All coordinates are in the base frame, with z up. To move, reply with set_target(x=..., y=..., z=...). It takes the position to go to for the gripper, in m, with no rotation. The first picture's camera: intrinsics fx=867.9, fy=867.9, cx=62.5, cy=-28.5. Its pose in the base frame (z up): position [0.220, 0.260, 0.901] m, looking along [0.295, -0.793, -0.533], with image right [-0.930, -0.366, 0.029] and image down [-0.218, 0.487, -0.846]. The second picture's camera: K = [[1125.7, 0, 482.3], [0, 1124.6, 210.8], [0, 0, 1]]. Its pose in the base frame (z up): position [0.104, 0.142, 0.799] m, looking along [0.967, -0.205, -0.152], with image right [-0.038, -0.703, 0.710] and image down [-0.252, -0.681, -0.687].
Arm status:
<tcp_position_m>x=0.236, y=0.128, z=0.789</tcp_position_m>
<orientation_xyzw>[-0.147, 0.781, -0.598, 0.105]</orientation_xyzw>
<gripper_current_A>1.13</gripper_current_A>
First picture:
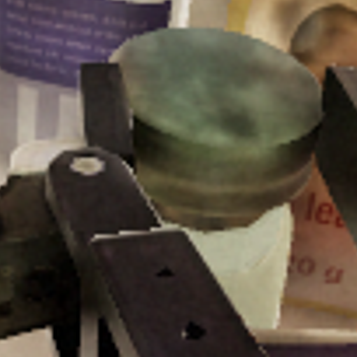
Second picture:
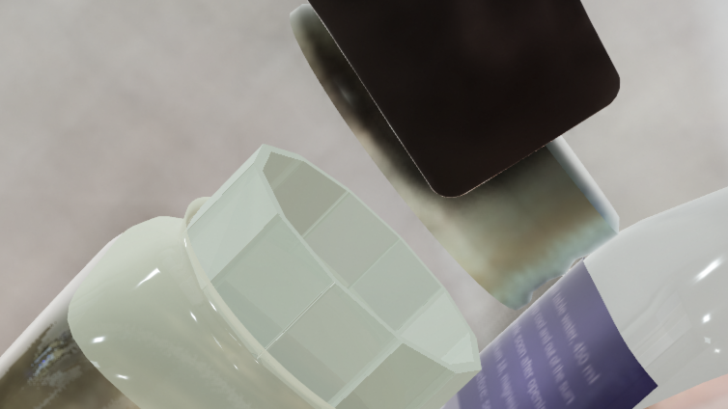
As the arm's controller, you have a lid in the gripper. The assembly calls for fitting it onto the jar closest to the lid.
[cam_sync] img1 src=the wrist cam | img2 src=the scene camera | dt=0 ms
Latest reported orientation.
[-0.147, 0.781, -0.598, 0.105]
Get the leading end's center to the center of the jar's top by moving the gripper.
set_target(x=0.237, y=0.123, z=0.777)
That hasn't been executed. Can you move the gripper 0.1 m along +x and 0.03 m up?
set_target(x=0.336, y=0.128, z=0.819)
